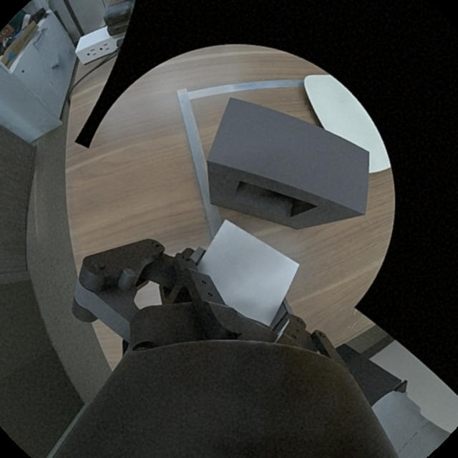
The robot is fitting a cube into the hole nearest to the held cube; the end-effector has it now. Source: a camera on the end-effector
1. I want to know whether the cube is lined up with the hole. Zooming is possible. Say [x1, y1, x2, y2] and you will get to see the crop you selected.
[160, 120, 370, 330]
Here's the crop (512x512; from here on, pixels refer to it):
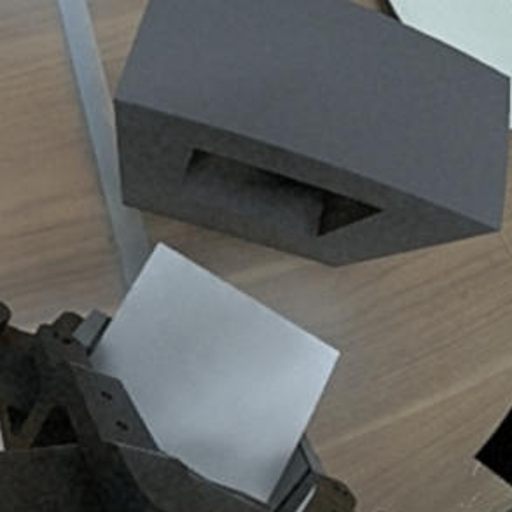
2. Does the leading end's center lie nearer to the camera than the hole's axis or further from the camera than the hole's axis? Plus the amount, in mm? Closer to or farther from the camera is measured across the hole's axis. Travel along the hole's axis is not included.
Can't tell exactly from this view: probably between 6 mm nearer and 5 mm further. I'd look again from closer, or from another side.
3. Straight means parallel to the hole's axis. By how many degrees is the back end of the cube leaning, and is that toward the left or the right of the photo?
12.3°, toward the left.
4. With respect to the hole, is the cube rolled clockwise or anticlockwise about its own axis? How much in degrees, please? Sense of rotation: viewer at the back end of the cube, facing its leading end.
Clockwise, 2.6°
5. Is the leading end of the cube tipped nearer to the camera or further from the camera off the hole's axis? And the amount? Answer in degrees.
Further, 14.3°
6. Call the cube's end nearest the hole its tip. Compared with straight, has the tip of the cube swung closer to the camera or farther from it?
farther
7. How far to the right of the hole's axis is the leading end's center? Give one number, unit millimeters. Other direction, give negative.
-6
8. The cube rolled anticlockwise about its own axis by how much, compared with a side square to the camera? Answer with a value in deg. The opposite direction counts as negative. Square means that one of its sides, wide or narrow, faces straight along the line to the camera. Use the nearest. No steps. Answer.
-10.6
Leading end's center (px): (222, 315)
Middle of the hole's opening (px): (267, 200)
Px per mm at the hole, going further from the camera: 0.7
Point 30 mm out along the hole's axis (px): (248, 277)
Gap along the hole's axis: 46 mm
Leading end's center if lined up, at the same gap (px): (237, 319)
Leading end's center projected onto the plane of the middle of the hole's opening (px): (254, 193)
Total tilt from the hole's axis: 18.8°
